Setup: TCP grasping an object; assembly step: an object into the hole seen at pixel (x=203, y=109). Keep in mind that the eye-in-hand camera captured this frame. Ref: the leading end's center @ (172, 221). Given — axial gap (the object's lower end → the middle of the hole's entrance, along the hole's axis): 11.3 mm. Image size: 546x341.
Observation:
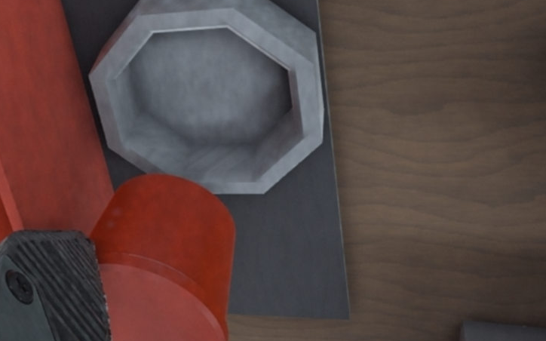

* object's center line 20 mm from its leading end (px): (151, 282)
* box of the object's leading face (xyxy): [110, 172, 235, 266]
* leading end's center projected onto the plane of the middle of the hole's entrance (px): (179, 191)
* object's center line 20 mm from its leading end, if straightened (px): (156, 281)
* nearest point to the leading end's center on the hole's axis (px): (195, 137)
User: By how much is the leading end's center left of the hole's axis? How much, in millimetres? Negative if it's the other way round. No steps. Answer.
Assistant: 0.4
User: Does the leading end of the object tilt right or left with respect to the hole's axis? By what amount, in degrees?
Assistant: 3° right
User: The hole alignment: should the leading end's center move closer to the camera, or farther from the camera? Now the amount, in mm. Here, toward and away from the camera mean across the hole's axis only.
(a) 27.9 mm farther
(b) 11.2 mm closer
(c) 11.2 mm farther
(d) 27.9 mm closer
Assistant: d
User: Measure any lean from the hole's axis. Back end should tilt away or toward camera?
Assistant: toward
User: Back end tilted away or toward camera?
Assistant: away
